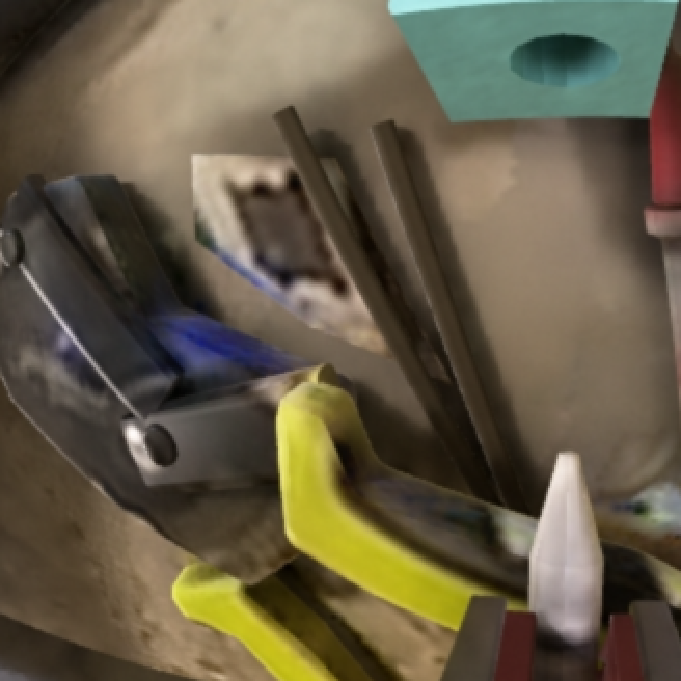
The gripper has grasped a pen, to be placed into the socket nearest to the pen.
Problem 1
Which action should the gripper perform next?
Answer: Move the pen 9.4 mm toward the camera. Then push it straight in.

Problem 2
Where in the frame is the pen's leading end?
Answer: (568, 451)

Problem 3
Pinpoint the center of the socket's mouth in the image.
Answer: (564, 62)

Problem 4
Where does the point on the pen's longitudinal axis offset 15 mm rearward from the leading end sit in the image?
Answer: (565, 596)

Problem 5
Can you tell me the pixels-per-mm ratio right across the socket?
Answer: 11.3

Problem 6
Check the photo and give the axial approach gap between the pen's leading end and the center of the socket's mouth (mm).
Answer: 34.9

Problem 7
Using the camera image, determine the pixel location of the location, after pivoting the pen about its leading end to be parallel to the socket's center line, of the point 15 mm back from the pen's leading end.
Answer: (565, 595)

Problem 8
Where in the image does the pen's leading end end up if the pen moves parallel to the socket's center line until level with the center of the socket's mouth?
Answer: (567, 108)

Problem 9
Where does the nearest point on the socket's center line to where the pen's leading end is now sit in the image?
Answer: (566, 468)
